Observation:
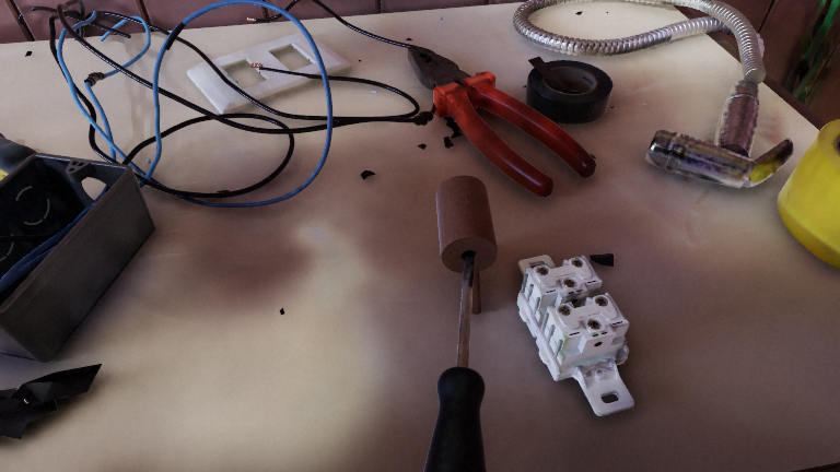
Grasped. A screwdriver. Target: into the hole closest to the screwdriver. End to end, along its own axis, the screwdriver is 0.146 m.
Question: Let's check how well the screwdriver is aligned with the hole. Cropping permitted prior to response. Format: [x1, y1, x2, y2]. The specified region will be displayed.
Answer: [410, 220, 520, 330]
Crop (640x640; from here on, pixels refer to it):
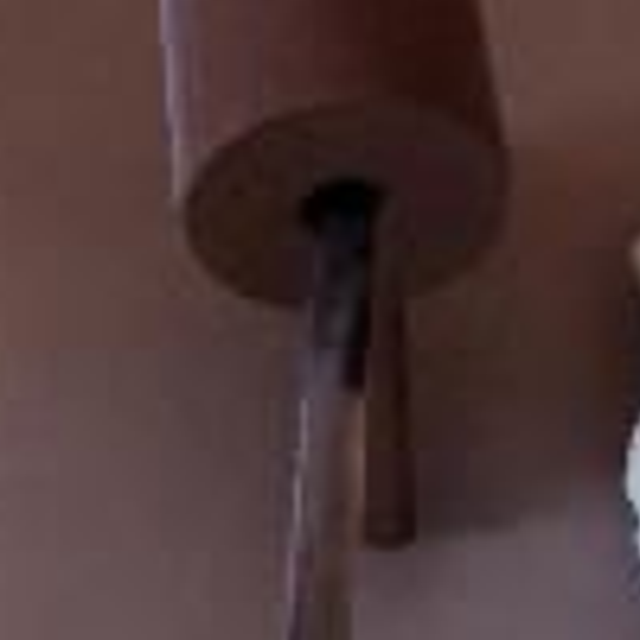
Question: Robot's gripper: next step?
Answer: Swing the screwdriver's rear end 8° right and 3° to the far side, pivoting on its leading end. Then push it straight in.
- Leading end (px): x=348, y=217
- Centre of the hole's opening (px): x=346, y=210
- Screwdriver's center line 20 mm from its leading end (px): x=335, y=405
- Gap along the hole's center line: 1.0 mm
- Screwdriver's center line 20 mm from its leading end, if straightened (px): x=373, y=413
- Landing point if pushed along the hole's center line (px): x=346, y=207
